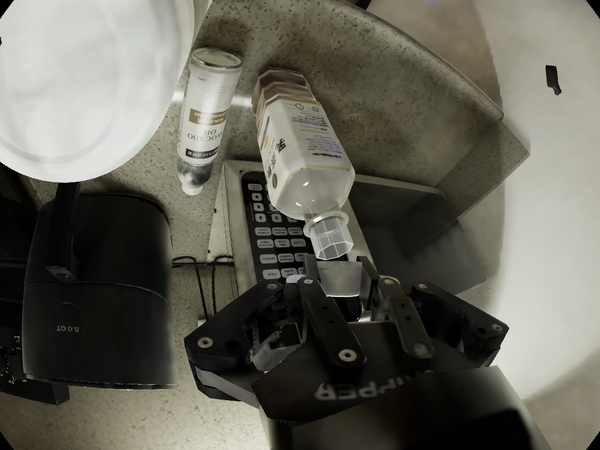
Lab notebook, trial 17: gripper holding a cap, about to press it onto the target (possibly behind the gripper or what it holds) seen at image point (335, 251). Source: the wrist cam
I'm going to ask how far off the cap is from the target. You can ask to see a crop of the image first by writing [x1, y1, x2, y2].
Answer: [300, 210, 400, 310]
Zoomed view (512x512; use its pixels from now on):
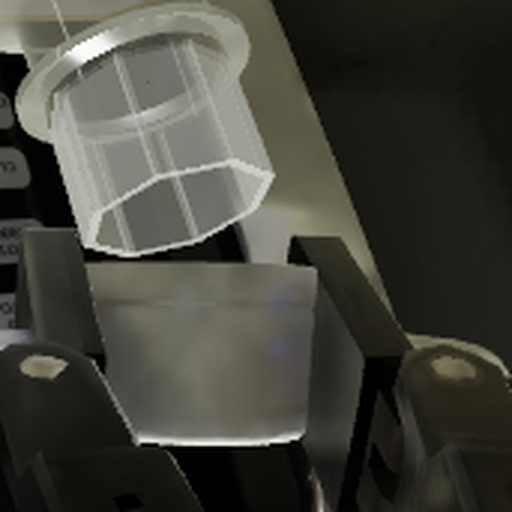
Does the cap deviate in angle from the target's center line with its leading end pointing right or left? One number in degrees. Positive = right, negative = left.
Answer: 20
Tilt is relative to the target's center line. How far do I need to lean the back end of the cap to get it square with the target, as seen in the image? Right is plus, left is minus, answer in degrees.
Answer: 20°
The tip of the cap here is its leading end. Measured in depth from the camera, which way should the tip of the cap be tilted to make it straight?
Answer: Away from the camera
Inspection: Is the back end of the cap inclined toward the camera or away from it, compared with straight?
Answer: The back end is inclined 16° away from the camera.
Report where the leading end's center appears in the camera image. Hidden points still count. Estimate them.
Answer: (193, 266)
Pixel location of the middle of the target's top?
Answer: (179, 212)
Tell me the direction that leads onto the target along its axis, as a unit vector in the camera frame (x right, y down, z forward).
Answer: [-0.24, -0.84, 0.49]
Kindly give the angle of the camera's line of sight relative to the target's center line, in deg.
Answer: 69°
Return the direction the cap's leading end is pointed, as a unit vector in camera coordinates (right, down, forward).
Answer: [0.04, -0.98, 0.18]
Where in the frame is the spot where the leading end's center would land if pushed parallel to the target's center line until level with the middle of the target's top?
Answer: (176, 214)
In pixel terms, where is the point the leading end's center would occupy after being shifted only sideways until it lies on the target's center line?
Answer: (196, 264)
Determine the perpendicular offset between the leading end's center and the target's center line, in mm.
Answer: 0.5 mm
